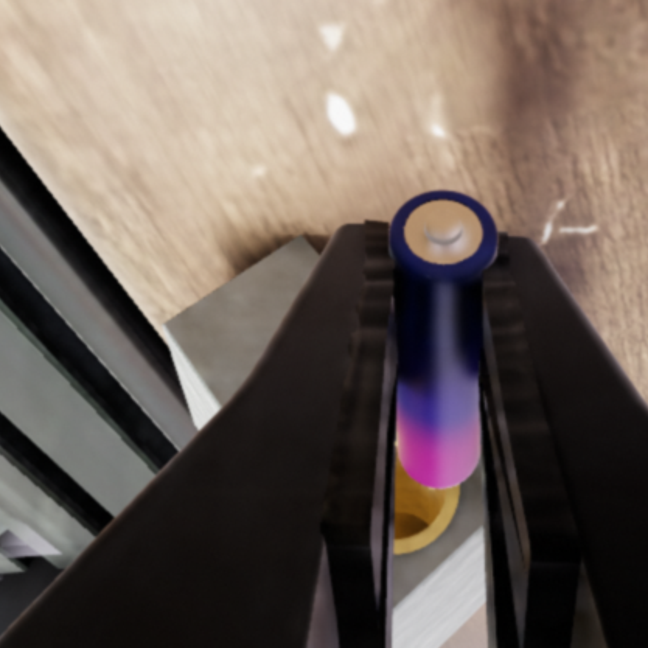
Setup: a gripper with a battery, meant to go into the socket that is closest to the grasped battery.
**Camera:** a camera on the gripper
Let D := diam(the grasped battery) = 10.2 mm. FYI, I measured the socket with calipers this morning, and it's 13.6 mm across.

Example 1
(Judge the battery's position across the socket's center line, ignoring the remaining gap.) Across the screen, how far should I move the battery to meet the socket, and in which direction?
5.5 mm to the left
